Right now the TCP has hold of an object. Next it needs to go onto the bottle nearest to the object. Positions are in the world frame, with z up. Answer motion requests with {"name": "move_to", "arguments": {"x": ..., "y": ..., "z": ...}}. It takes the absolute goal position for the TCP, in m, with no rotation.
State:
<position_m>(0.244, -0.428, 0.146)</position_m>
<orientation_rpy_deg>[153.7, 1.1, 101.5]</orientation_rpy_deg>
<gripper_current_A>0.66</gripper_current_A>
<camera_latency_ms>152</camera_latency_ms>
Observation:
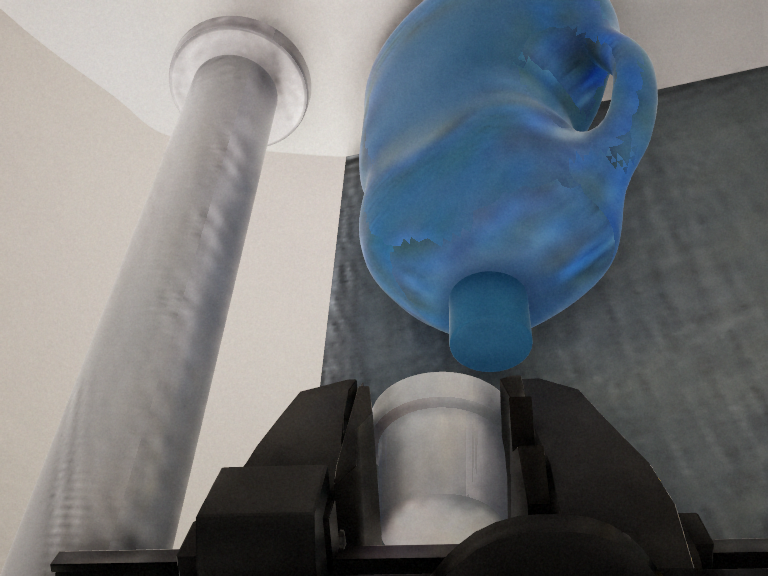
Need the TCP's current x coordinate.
0.244
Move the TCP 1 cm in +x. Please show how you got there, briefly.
Now at (0.244, -0.428, 0.146)
Move by (0.010, 0.000, 0.000)
x: 0.244 + 0.010 = 0.254
y: -0.428 + 0.000 = -0.428
z: 0.146 + 0.000 = 0.146
=> {"name": "move_to", "arguments": {"x": 0.254, "y": -0.428, "z": 0.146}}
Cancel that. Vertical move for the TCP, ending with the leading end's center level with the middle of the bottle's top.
{"name": "move_to", "arguments": {"x": 0.244, "y": -0.428, "z": 0.131}}
